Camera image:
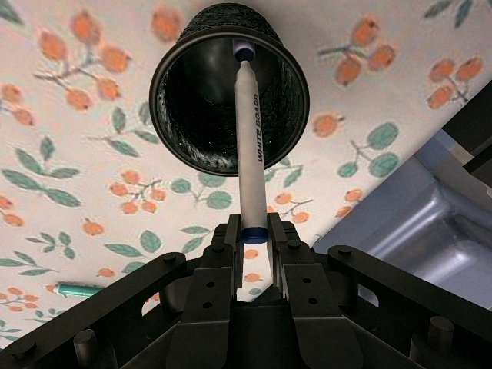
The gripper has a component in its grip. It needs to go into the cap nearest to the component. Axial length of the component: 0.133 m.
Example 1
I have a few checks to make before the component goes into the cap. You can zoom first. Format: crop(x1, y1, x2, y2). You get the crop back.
crop(200, 0, 300, 100)
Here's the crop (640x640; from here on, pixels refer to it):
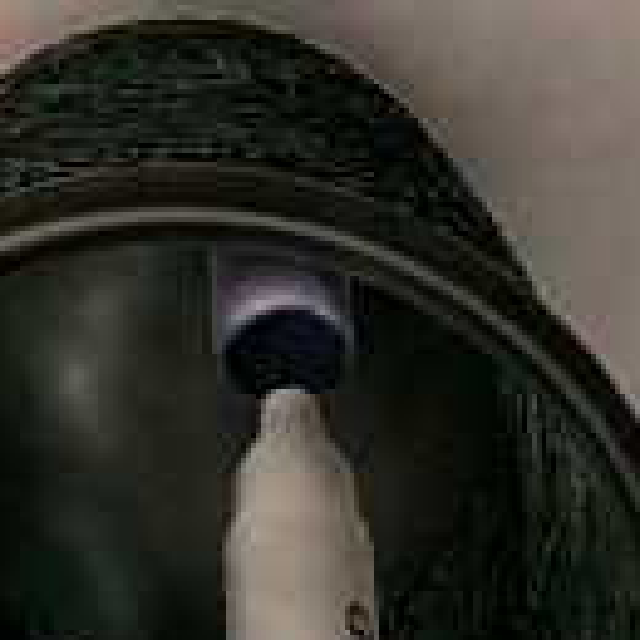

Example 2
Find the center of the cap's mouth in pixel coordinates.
(285, 359)

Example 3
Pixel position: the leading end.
(287, 373)

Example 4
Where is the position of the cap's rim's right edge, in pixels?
(345, 354)

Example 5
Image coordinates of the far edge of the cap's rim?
(288, 402)

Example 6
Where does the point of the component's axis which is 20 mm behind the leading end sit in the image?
(295, 505)

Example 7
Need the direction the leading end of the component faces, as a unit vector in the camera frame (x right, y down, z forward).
[-0.04, -0.90, 0.44]

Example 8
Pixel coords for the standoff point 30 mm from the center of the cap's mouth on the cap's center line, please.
(301, 587)

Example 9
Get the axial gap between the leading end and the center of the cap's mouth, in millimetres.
3.5

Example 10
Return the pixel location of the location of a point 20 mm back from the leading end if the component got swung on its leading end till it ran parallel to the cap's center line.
(298, 525)

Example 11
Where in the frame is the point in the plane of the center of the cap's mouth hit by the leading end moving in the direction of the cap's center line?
(285, 347)

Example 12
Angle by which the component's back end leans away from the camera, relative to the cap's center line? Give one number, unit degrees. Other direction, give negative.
-9

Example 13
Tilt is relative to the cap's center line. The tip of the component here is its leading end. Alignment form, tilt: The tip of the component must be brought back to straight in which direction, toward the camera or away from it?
The tip must be brought back 9° toward the camera.

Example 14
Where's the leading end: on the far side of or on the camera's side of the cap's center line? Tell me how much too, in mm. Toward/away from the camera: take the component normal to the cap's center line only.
1.8 mm to the camera's side

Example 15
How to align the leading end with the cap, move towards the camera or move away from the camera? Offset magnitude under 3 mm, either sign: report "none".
none
